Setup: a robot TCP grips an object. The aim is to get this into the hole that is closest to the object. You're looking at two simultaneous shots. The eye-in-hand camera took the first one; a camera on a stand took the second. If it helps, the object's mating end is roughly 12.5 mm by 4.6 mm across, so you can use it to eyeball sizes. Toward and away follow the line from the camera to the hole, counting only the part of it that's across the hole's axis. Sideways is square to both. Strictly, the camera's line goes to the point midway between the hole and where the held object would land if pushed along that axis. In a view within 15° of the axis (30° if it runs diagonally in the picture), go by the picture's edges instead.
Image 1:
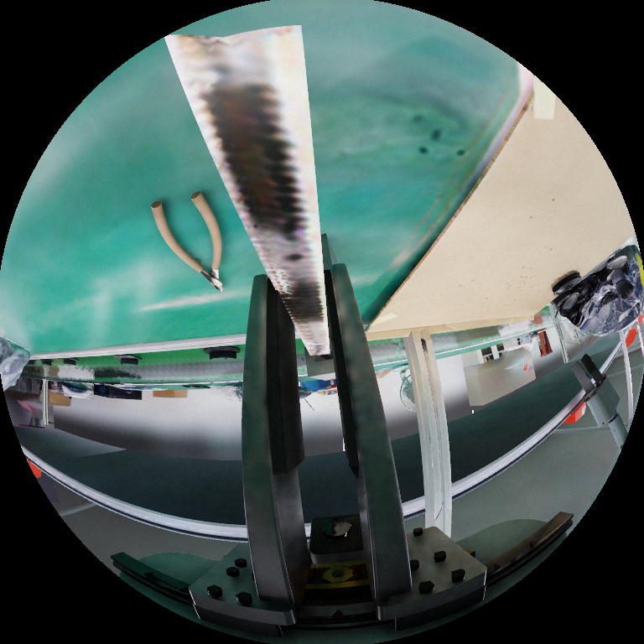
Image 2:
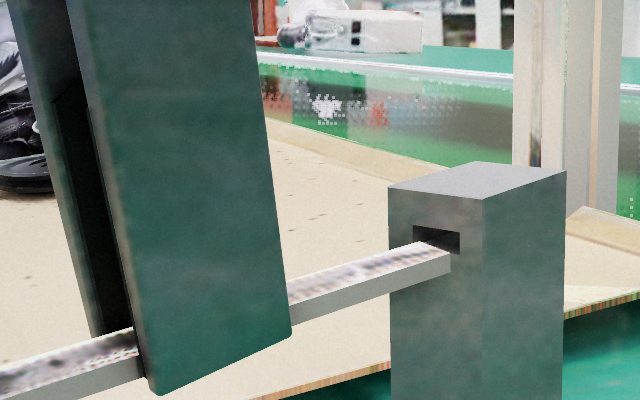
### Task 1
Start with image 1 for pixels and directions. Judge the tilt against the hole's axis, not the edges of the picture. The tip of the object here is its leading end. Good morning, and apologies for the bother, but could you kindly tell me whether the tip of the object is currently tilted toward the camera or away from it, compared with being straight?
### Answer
Away
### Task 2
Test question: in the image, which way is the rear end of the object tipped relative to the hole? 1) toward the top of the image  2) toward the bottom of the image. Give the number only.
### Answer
1
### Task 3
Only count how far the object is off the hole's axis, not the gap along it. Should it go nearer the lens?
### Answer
Yes
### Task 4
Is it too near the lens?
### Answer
No
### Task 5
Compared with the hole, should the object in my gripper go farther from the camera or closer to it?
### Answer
It should go closer to the camera.
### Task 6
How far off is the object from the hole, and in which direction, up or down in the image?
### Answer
1 mm up
